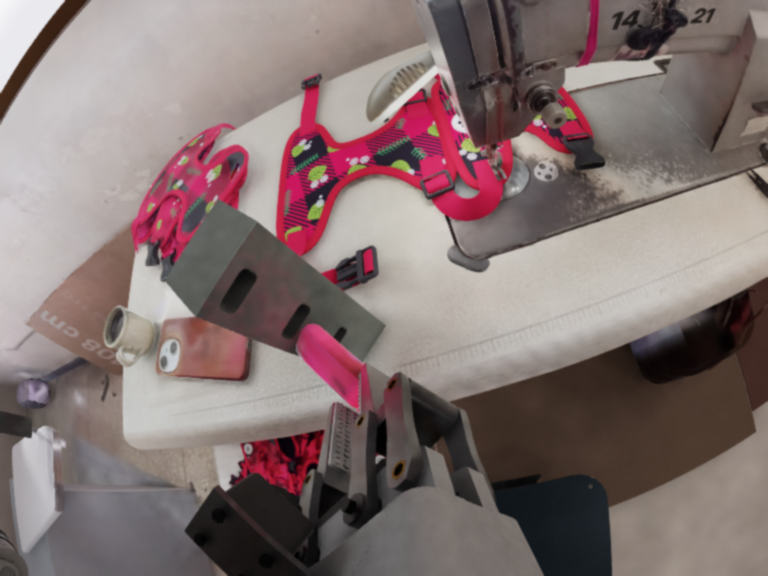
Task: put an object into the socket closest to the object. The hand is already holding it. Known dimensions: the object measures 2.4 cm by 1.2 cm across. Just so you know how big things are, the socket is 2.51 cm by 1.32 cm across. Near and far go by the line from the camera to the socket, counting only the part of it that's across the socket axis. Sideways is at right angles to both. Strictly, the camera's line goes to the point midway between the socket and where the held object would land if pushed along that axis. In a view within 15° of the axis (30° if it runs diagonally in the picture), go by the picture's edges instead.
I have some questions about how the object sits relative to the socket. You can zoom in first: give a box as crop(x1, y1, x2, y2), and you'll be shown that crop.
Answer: crop(260, 270, 410, 420)
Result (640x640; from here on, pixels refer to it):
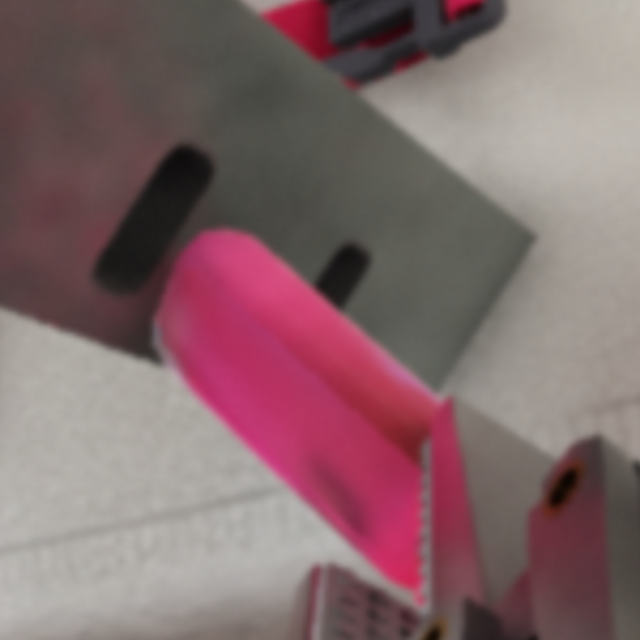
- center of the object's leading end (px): (186, 280)
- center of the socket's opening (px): (154, 221)
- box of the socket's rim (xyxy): [93, 145, 213, 295]
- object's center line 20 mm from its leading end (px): (269, 358)
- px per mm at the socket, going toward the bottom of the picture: 6.6
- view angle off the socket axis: 53.5 degrees
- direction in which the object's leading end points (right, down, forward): [-0.72, -0.50, 0.48]
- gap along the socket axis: 4.9 mm
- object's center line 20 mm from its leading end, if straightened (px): (276, 349)
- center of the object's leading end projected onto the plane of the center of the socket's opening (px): (165, 264)
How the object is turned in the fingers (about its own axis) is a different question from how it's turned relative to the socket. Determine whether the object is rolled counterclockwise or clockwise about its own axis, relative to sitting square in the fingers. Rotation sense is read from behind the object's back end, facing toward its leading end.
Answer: counterclockwise
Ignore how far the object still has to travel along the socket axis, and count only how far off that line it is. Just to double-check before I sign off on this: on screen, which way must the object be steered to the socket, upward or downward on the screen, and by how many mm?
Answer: Upward, 4.2 mm
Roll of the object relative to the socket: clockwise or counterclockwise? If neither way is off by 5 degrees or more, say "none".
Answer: counterclockwise
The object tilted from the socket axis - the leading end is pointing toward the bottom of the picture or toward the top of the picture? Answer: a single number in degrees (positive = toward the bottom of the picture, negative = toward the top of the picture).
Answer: -5.0
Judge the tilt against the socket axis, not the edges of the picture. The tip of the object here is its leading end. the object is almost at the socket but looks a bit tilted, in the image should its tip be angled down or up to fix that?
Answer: its tip should be angled down.
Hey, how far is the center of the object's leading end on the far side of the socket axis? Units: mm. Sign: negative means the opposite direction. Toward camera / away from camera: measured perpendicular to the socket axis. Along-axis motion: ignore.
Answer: 9.0
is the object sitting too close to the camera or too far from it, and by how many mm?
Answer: too far from the camera, 9.0 mm
